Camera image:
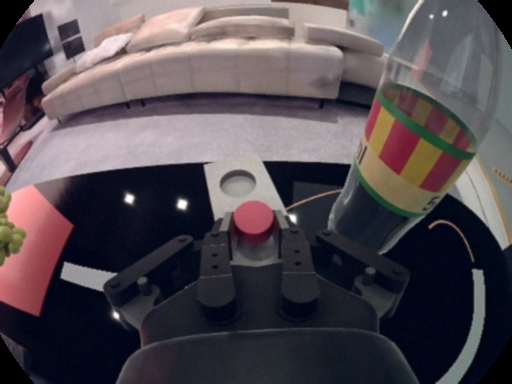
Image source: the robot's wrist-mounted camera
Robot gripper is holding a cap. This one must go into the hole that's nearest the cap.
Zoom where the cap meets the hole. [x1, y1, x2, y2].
[190, 180, 290, 280]
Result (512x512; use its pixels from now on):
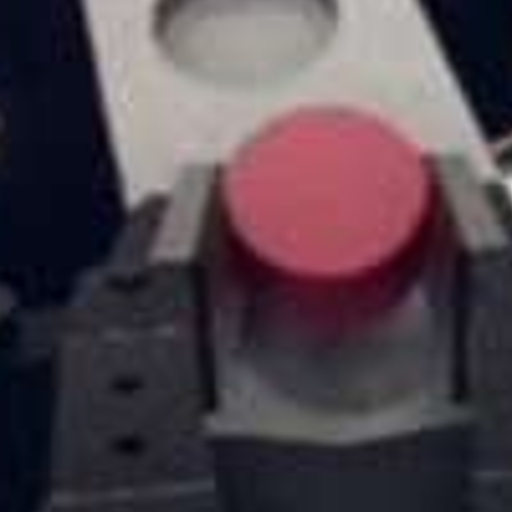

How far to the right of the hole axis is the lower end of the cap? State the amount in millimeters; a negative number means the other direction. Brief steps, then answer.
Leading end at (327, 241), hole at (346, 307)
Gap along the axis ≈ 10.9 mm
Pushed straight in, it lands at (329, 274)
Its miss has a component of 15.1 px left
Scale that way ≈ 6.39 px/mm
Offset = 15.1 / 6.39 = 2.4 mm
Answer: -2.4

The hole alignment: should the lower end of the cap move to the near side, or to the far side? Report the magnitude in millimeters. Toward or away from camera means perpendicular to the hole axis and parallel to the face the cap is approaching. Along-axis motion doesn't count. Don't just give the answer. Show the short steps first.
Leading end at (327, 241), hole at (346, 307)
Gap along the axis ≈ 10.9 mm
Pushed straight in, it lands at (329, 274)
Its miss has a component of 33.4 px to the far side
Scale that way ≈ 5.69 px/mm
Offset = 33.4 / 5.69 = 5.9 mm
Answer: Near side, 5.9 mm

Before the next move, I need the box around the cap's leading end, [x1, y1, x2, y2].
[226, 155, 429, 334]

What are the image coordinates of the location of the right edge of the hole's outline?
(461, 300)

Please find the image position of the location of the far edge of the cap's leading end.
(324, 155)

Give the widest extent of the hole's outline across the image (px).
230 px

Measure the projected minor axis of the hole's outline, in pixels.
206 px

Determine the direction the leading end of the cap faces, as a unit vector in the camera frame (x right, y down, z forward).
[0.01, 0.61, 0.79]

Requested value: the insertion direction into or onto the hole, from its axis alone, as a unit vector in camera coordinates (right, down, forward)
[0.02, 0.63, 0.78]

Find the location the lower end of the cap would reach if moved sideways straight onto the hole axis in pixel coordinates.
(345, 275)
